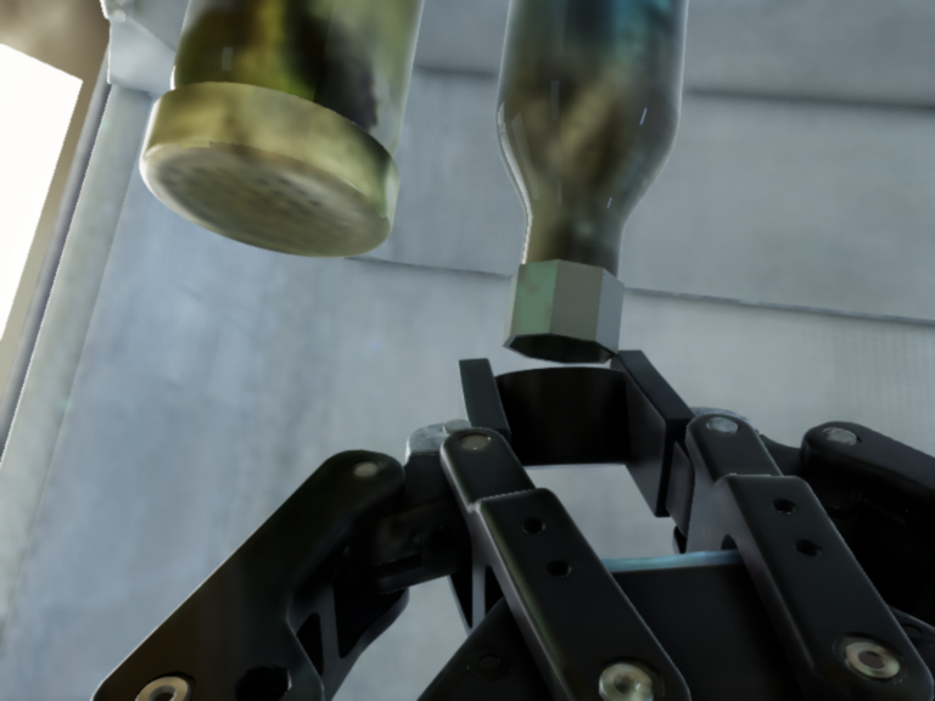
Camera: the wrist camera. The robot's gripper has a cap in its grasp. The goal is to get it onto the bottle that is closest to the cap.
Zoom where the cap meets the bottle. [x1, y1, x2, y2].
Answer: [470, 250, 680, 460]
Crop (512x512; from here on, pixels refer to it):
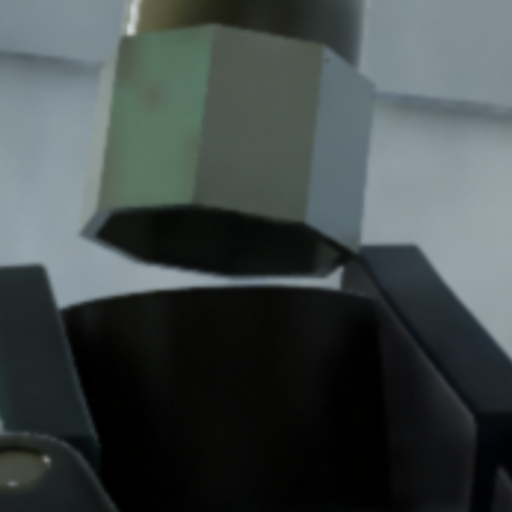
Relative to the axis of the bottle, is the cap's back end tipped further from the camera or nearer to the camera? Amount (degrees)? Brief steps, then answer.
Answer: If it were straight, the cap would be seen about 78° from end-on
It's seen about 82° from end-on
Its back end leans 82 - 78 = 4° further from the camera, so its leading end points nearer to the camera
=> 4° further
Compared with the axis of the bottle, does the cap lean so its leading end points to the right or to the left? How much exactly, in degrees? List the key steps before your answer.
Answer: Leading end at [209, 310]
10 mm back along its center line: [215, 419]
If it were straight, that would be at [197, 417]
The difference has a component of 18.1 px to the right
At about 11.07 px/mm, that's 18.1 / 11.07 = 1.6 mm
Its back end leans asin(1.6 / 10) = 9° that way, so its leading end points to the left
=> 9° left
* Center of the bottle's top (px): [215, 246]
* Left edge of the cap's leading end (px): [41, 318]
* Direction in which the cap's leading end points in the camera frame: [-0.04, -0.98, 0.18]
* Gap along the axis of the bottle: 5.3 mm
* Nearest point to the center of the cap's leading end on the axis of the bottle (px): [208, 302]
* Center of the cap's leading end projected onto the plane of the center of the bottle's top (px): [215, 255]
